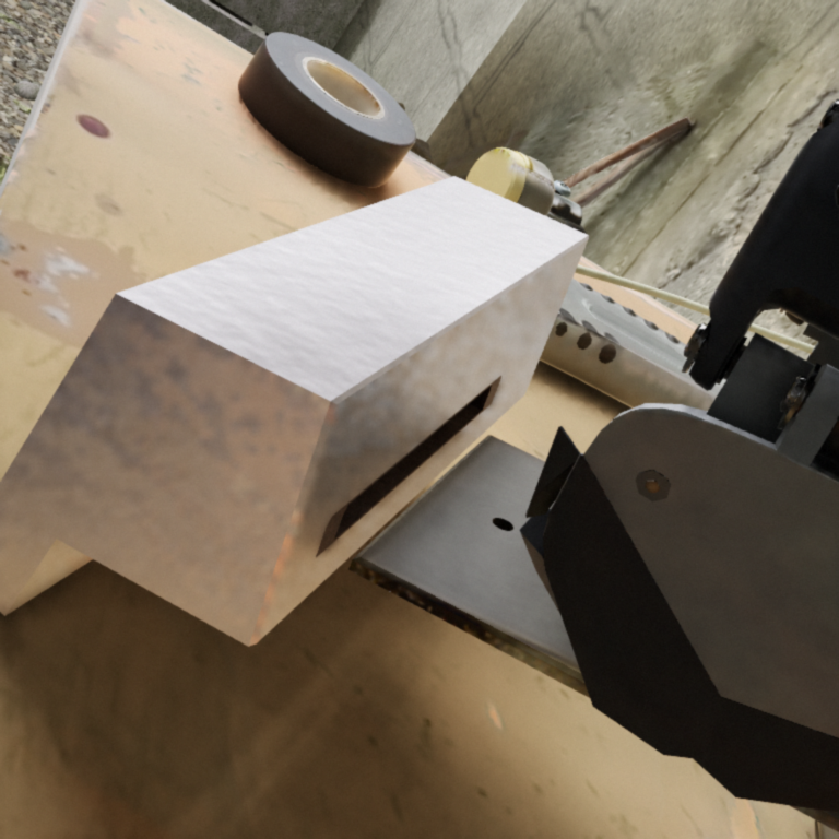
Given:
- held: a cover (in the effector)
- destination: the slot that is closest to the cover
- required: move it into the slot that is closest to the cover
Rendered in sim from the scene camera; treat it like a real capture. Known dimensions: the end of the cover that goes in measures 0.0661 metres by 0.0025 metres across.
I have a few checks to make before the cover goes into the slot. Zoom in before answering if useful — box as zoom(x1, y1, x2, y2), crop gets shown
zoom(200, 310, 590, 700)
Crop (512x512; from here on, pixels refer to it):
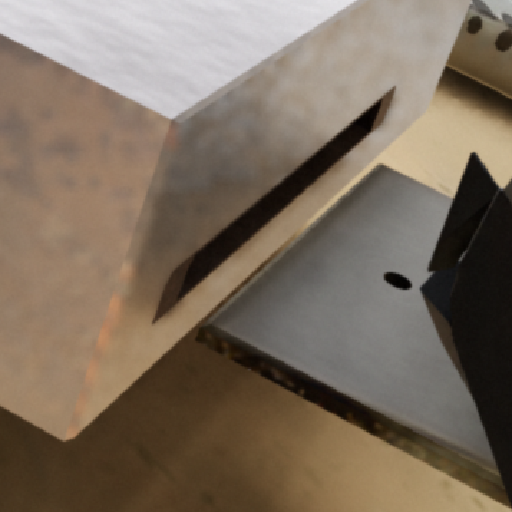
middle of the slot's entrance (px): (294, 185)
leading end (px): (298, 238)
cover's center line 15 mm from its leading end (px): (397, 289)
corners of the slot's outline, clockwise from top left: (191, 257), (384, 96), (370, 131), (176, 301)
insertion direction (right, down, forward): [-0.87, -0.43, 0.22]
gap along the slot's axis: 0.0038 m
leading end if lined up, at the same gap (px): (319, 197)
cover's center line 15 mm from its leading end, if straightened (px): (397, 288)
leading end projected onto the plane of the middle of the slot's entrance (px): (273, 225)

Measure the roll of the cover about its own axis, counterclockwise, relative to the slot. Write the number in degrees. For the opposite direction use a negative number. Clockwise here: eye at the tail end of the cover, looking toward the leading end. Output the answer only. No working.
-1
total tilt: 0°
